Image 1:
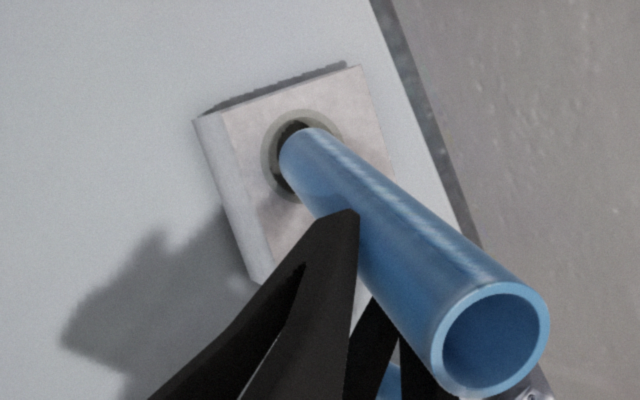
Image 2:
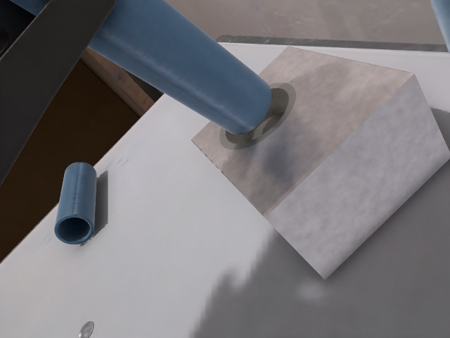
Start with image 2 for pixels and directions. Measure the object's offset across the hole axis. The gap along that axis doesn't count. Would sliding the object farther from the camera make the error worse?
No
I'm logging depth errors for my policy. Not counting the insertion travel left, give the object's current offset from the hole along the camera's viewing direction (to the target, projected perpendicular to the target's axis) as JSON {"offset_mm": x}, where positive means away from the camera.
{"offset_mm": -0.8}
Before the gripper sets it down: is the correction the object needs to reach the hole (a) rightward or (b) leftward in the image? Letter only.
a
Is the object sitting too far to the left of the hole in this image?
Yes
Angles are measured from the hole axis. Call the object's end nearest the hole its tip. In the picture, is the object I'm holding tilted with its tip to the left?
No
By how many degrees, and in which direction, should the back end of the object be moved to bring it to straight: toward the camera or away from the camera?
14°, away from the camera
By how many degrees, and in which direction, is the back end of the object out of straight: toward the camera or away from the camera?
14°, toward the camera
